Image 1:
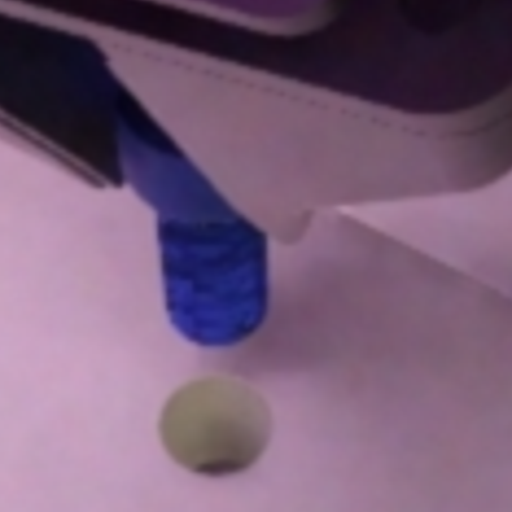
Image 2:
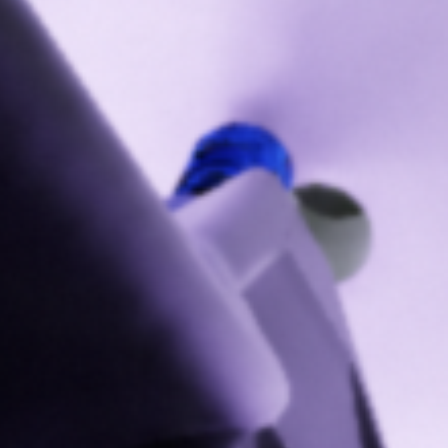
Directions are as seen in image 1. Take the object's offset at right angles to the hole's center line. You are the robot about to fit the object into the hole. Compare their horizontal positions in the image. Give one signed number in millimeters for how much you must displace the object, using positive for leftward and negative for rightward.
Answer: +1 mm

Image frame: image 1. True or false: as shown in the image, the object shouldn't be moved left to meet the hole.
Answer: False

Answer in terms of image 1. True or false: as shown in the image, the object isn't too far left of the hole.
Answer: True

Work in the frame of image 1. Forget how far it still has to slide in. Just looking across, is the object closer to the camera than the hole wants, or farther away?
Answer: farther away

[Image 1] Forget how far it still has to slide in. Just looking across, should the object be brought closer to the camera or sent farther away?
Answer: closer

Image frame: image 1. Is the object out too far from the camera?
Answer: Yes
